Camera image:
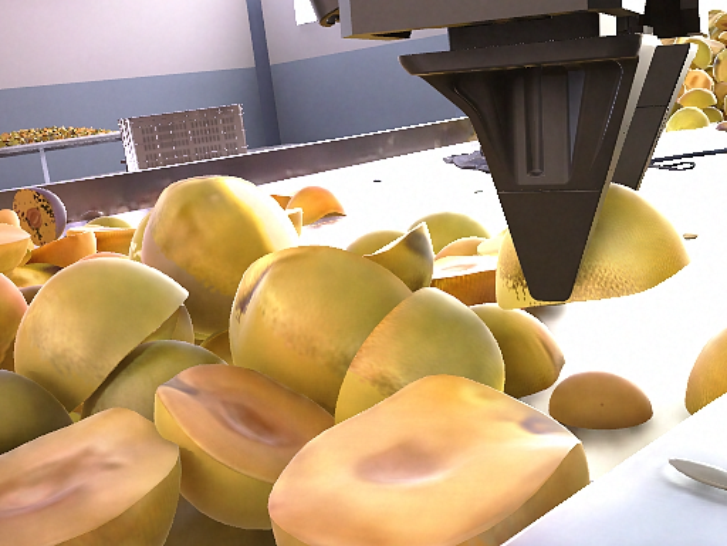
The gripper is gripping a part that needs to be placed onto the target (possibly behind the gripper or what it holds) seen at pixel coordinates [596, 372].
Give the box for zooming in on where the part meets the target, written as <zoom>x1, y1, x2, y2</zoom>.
<zoom>410, 180, 690, 460</zoom>
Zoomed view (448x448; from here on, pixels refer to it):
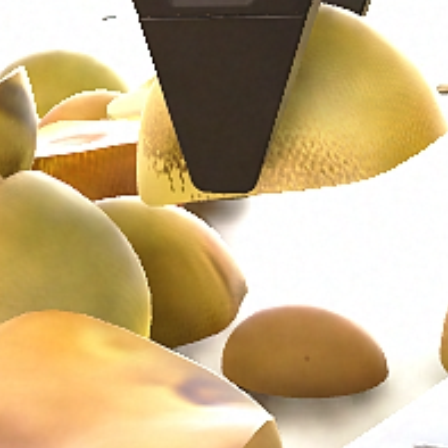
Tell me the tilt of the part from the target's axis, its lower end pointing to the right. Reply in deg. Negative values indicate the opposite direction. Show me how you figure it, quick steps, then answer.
Lower end at [289, 165]
10 mm back along its center line: [279, 115]
If it were straight, that would be at [285, 115]
The difference has a component of 6.1 px to the left
At about 5.33 px/mm, that's 6.1 / 5.33 = 1.1 mm
Its upper end leans asin(1.1 / 10) = 6° that way, so its lower end points to the right
Answer: 6
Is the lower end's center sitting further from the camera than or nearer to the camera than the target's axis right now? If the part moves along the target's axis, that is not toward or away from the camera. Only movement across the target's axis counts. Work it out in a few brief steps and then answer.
Lower end at [289, 165], target at [297, 307]
Gap along the axis ≈ 32.0 mm
Pushed straight on, it lands at [300, 321]
Its miss has a component of 13.8 px nearer to the camera
Scale that way ≈ 1.66 px/mm
Offset = 13.8 / 1.66 = 8.3 mm
Answer: nearer
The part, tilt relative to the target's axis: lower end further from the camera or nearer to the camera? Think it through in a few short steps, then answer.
If it were straight, the part would be seen about 76° from end-on
It's seen about 79° from end-on
Its upper end leans 79 - 76 = 3° further from the camera, so its lower end points nearer to the camera
Answer: nearer
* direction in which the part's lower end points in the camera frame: [0.22, 0.97, 0.13]
